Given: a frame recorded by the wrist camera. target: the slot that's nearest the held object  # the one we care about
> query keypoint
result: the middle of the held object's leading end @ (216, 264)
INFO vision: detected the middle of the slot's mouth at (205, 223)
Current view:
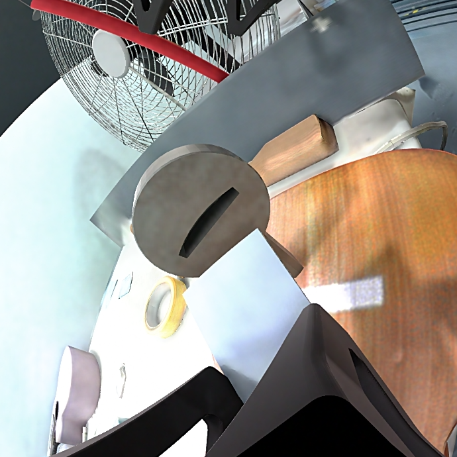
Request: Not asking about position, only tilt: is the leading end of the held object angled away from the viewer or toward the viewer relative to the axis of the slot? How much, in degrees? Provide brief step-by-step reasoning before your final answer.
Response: If it were straight, the held object would be seen about 41° from end-on
It's seen about 68° from end-on
Its tail end leans 68 - 41 = 27° away from the viewer, so its leading end points toward the viewer
Answer: 27° toward
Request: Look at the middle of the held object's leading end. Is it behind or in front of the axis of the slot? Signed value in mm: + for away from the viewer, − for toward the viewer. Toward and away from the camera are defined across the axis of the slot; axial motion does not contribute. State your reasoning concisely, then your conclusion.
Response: Leading end at (216, 264), slot at (205, 223)
Gap along the axis ≈ 32.5 mm
Pushed straight in, it lands at (196, 216)
Its miss has a component of 9.6 px toward the viewer
Scale that way ≈ 2.07 px/mm
Offset = 9.6 / 2.07 = 4.6 mm
Answer: -4.6
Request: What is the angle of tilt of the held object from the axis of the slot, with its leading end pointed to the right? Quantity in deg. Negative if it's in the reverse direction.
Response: -5
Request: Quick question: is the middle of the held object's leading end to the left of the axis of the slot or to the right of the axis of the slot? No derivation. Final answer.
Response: Left
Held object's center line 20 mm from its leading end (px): (250, 321)
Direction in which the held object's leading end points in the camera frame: [-0.49, -0.71, 0.51]
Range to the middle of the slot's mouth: 10.4 cm
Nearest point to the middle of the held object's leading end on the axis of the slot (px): (227, 271)
